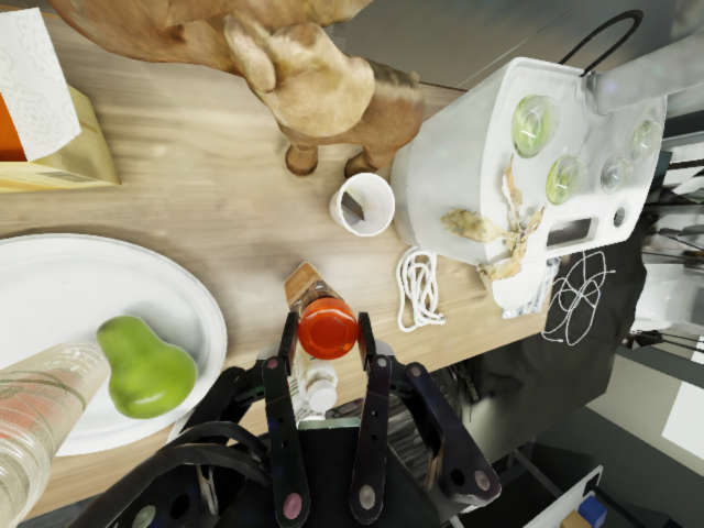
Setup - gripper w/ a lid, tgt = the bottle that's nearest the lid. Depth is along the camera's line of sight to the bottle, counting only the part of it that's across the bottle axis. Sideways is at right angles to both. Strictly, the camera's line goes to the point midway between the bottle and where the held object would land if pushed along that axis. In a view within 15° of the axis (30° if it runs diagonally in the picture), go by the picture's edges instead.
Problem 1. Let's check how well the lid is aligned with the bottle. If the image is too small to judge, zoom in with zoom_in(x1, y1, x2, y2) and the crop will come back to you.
zoom_in(260, 260, 380, 380)
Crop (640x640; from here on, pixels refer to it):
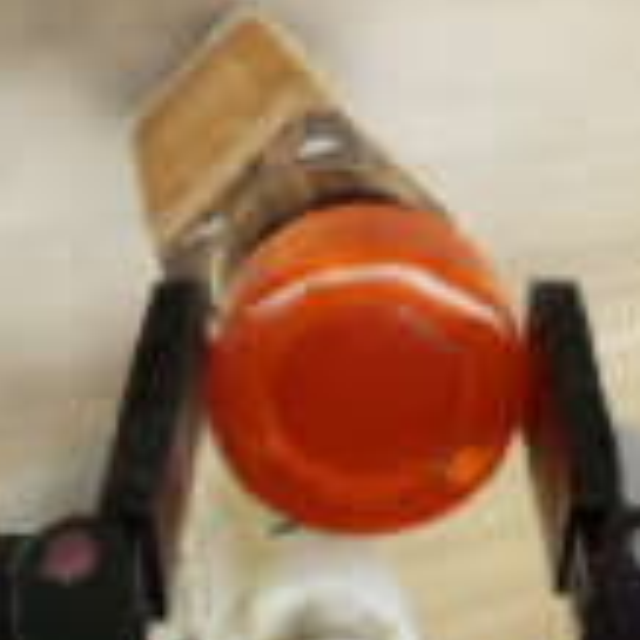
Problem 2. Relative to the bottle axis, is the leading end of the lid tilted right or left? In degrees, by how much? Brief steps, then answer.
Leading end at [367, 344]
10 mm back along its center line: [368, 378]
If it were straight, that would be at [385, 377]
The difference has a component of 15.0 px left
At about 7.35 px/mm, that's 15.0 / 7.35 = 2.0 mm
Its tail end leans asin(2.0 / 10) = 12° that way, so its leading end points right
Answer: 12° right
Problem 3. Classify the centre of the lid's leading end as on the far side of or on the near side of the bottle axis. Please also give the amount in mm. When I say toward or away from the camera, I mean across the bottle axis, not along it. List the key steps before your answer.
Leading end at [367, 344], bottle at [345, 302]
Gap along the axis ≈ 12.8 mm
Pushed straight on, it lands at [347, 306]
Its miss has a component of 4.5 px to the far side
Scale that way ≈ 5.56 px/mm
Offset = 4.5 / 5.56 = 0.8 mm
Answer: 0.8 mm to the far side
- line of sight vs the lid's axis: 28°
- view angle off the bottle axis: 29°
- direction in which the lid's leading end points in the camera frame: [-0.13, -0.21, 0.97]
